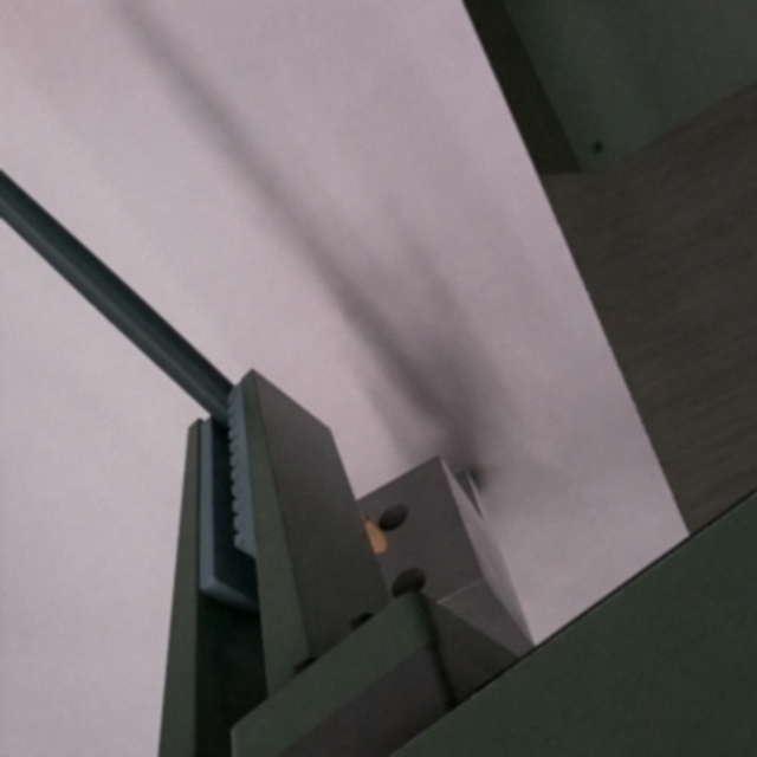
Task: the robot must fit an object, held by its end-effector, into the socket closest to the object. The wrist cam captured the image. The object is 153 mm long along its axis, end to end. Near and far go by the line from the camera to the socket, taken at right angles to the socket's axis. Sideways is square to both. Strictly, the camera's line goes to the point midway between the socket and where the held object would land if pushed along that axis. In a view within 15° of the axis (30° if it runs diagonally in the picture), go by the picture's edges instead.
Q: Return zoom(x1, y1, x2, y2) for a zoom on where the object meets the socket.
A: zoom(330, 520, 450, 640)
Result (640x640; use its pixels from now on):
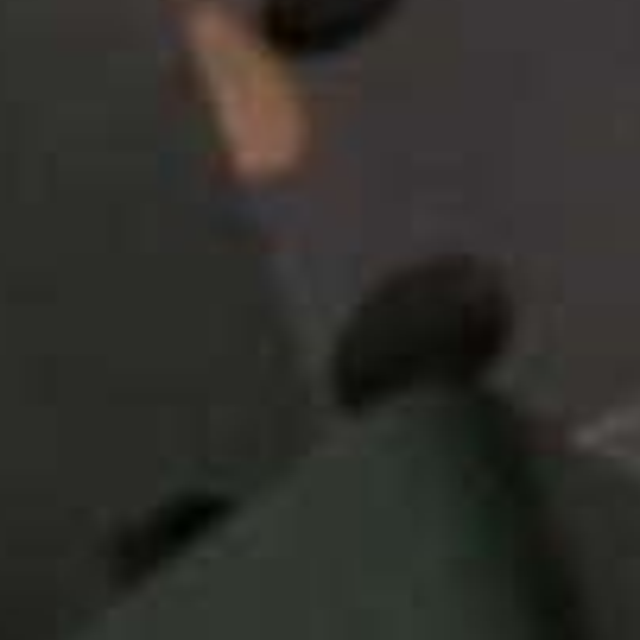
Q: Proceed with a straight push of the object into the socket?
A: No. Swing the object's back end 7° to the right and 14° toward the viewer, pivoting on its leading end. Then slide it straight in.
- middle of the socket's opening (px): (420, 340)
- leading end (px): (289, 162)
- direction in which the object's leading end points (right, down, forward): [0.67, 0.69, 0.26]
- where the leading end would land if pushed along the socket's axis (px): (426, 329)
